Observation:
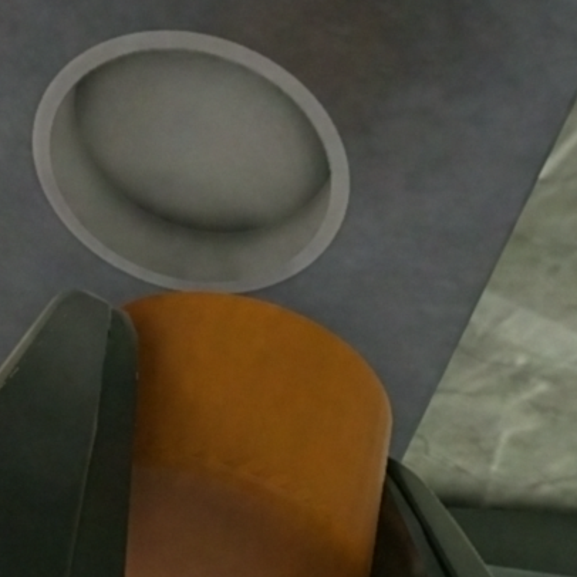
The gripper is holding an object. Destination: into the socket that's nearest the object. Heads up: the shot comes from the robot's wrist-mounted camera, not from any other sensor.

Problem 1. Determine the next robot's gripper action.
Swing the object's rear end 3° towards the camera, pivoting on its leading end. Shift the object 10.3 mm left and 1.4 mm towards the camera. Then push it straight in.

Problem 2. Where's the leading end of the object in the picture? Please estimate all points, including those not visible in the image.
(231, 403)

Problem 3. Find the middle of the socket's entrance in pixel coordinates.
(187, 176)

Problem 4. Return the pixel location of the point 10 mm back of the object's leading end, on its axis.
(204, 500)

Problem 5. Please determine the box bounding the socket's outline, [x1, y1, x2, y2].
[49, 48, 331, 281]

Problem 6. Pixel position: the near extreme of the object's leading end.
(268, 302)

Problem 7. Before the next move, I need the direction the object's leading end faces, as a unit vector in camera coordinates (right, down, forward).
[0.22, -0.68, 0.69]

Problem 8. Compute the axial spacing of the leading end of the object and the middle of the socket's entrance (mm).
27.3

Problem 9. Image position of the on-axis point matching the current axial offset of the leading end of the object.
(122, 361)

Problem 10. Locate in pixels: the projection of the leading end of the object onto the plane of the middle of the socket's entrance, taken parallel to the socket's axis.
(275, 212)
